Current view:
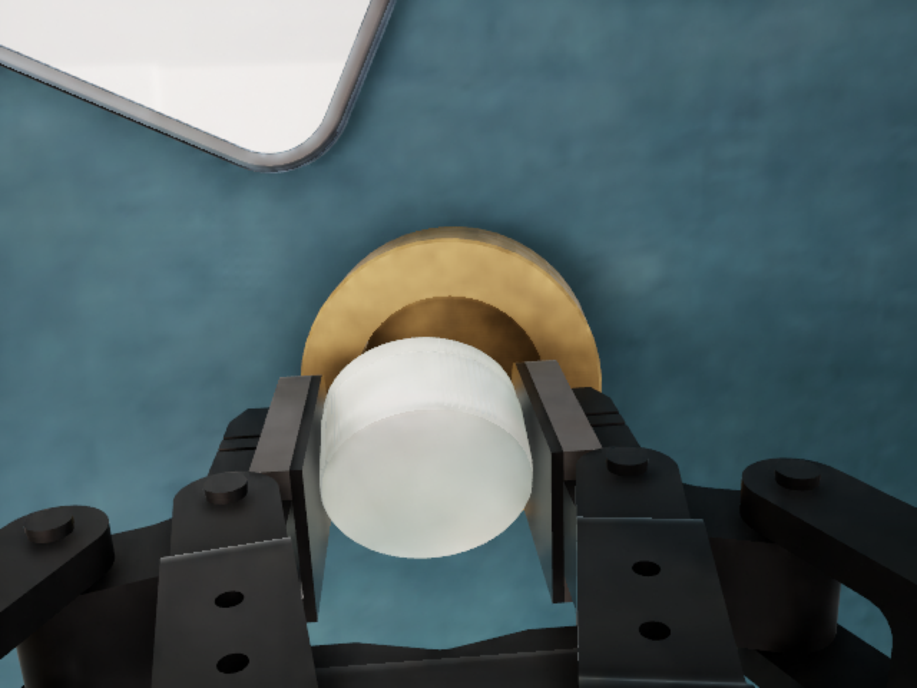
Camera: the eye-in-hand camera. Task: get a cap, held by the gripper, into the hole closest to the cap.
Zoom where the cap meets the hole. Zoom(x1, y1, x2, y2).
zoom(170, 90, 620, 540)
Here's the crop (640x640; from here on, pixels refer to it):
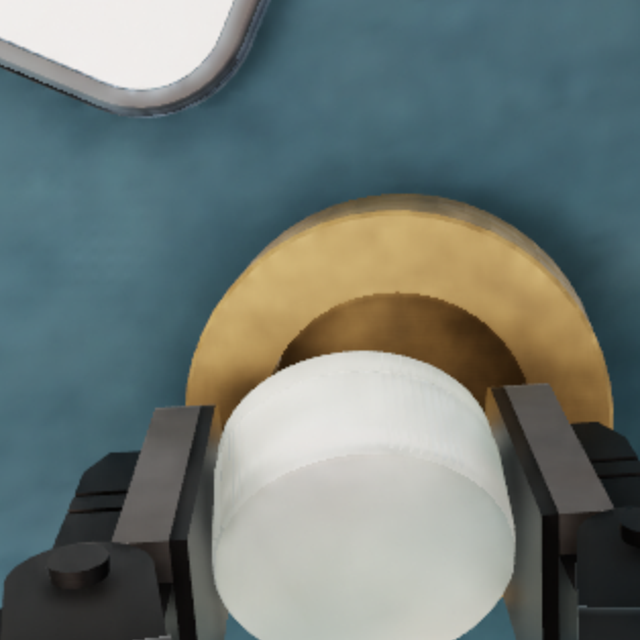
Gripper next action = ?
Swing the cap's back end 11.3° to the left and 21.7° toward the viewer, pivoting on its leading end. Shift the cap 3.9 mm to the right and 0.8 mm toward the viewer. Then slide it straight in.
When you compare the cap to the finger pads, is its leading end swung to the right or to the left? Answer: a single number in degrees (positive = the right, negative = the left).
-0.5
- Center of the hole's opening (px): [397, 425]
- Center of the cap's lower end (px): [356, 459]
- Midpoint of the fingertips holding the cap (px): [359, 497]
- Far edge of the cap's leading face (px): [327, 556]
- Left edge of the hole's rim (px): [264, 398]
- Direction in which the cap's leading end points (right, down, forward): [-0.09, -0.61, 0.79]
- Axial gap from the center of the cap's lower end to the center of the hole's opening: 13.1 mm
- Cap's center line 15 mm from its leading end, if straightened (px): [345, 506]
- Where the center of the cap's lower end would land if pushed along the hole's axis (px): [364, 425]
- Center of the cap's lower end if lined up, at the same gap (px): [392, 459]
